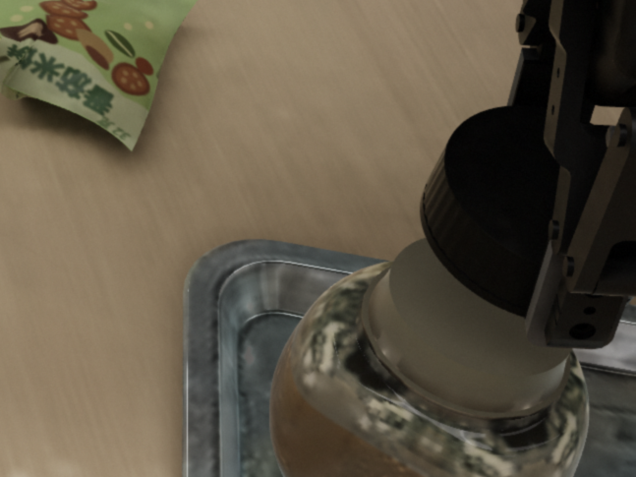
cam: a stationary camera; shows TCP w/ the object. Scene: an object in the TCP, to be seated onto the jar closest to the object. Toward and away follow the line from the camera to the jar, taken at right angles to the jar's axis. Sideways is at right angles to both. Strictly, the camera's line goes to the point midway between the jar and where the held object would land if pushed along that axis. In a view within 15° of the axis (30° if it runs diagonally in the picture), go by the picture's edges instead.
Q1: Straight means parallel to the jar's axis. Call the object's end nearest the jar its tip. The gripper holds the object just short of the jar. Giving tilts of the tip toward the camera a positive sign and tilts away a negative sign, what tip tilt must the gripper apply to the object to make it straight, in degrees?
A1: +3°
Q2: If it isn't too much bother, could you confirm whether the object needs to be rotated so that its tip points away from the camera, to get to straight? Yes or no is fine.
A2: No
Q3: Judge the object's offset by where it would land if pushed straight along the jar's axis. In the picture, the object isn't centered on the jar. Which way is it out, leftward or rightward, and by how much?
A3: Rightward, 2.9 mm
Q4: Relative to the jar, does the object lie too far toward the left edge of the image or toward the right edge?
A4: It lies too far toward the right edge.
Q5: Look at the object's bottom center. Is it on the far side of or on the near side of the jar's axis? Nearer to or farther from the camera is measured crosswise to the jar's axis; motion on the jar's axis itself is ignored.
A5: Far side
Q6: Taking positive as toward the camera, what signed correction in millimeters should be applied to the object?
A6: +3.6 mm
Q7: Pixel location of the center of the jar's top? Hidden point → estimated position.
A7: [482, 303]
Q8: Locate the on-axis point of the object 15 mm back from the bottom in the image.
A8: [552, 198]
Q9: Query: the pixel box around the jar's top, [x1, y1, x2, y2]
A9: [388, 234, 576, 375]
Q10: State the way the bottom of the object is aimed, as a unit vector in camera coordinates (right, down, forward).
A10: [-0.16, 0.64, 0.75]
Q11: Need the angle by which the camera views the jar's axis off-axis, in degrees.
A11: 50 degrees
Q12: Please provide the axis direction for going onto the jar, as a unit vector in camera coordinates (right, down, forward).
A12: [-0.17, 0.68, 0.71]
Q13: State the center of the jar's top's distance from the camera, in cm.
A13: 52.7 cm
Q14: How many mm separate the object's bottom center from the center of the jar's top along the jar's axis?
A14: 26.1 mm
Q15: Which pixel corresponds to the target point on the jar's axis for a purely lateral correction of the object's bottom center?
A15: [517, 238]
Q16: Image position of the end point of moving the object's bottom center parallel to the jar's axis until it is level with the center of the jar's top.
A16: [495, 300]
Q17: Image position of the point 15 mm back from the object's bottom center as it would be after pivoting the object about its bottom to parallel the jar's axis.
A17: [552, 196]
